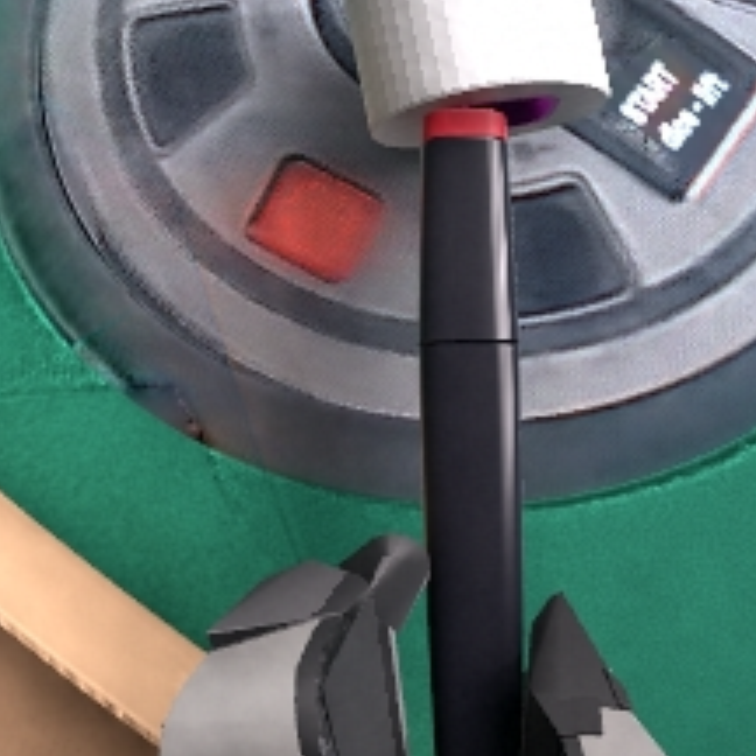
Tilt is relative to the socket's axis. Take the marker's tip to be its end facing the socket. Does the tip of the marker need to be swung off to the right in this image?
No.

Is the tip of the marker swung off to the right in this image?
Yes.

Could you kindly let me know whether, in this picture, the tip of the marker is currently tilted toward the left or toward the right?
The tip is tilted toward the right.

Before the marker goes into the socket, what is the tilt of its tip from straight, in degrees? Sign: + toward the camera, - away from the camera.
-7°

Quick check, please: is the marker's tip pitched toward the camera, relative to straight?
No

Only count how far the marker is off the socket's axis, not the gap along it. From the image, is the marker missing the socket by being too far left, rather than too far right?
Yes
